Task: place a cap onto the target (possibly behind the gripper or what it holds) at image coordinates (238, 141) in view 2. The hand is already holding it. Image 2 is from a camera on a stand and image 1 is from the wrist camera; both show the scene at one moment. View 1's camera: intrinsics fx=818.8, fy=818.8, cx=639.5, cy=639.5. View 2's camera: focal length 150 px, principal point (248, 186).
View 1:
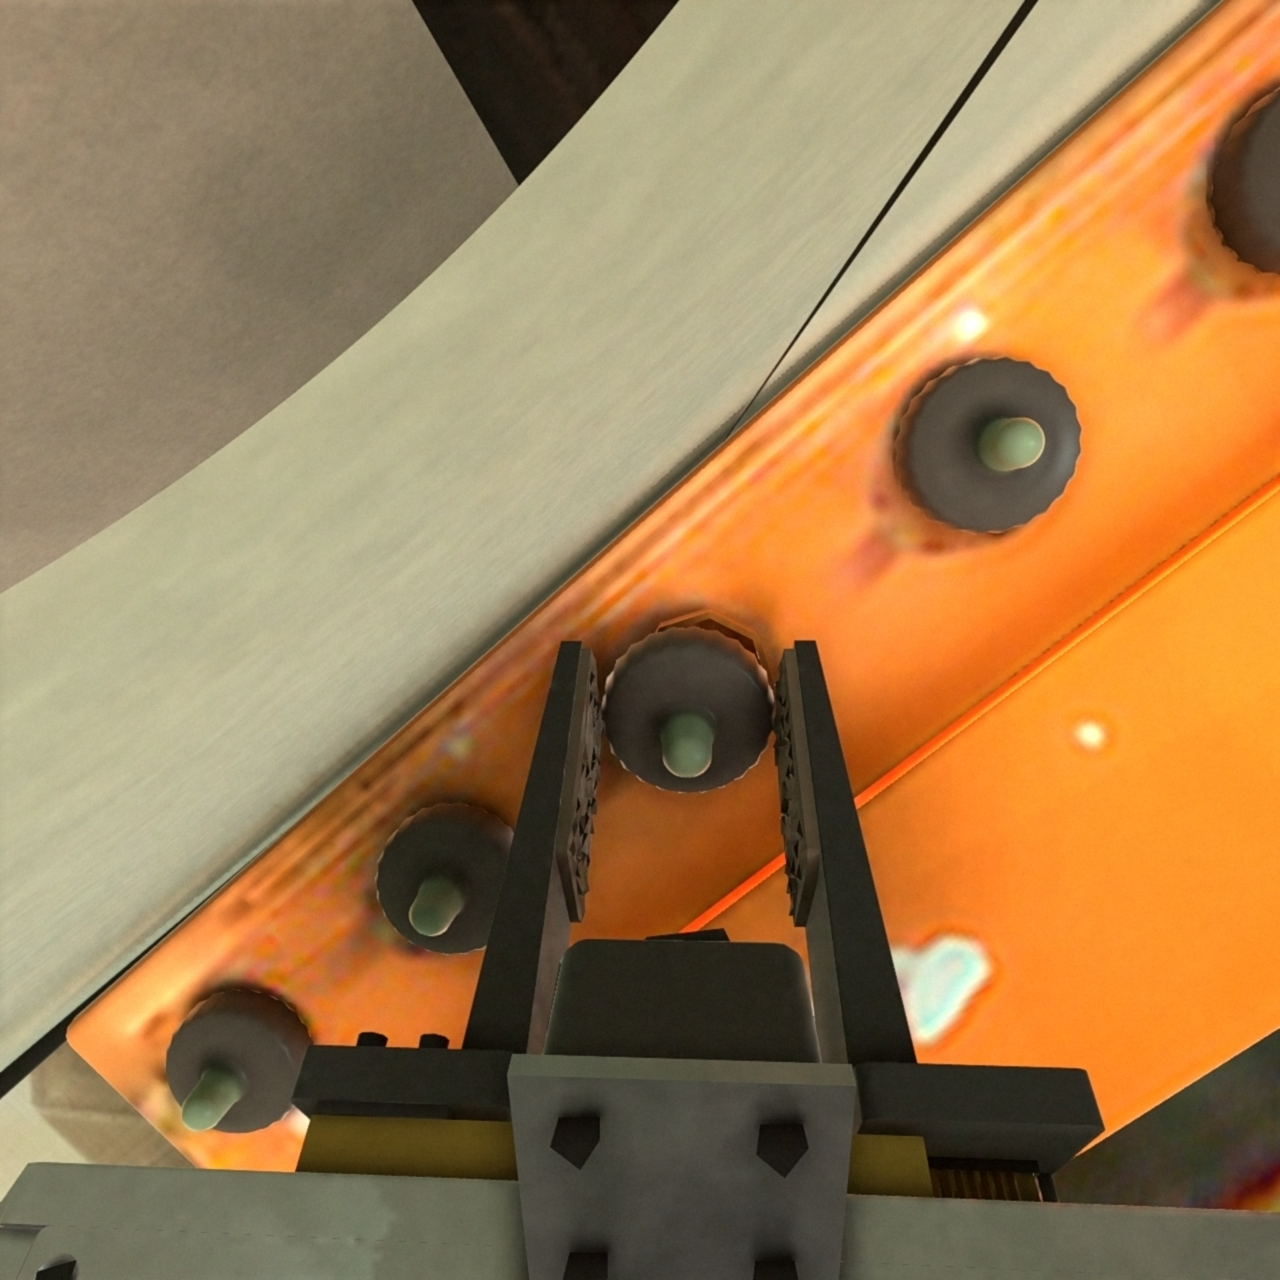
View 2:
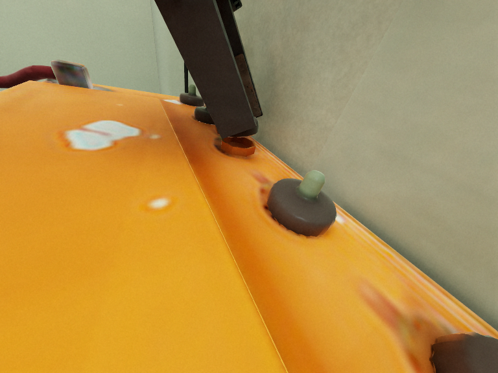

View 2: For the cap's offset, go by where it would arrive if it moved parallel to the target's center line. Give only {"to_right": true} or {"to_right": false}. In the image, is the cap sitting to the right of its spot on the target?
{"to_right": false}

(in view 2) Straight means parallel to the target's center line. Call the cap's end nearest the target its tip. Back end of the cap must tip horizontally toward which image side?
Right

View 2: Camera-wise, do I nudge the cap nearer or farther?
nearer

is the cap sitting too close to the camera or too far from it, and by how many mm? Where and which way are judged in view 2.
too far from the camera, 4.2 mm

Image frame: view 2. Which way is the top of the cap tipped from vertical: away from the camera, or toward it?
away

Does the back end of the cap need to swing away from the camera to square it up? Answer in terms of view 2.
No

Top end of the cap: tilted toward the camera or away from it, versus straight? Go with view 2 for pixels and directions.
Away
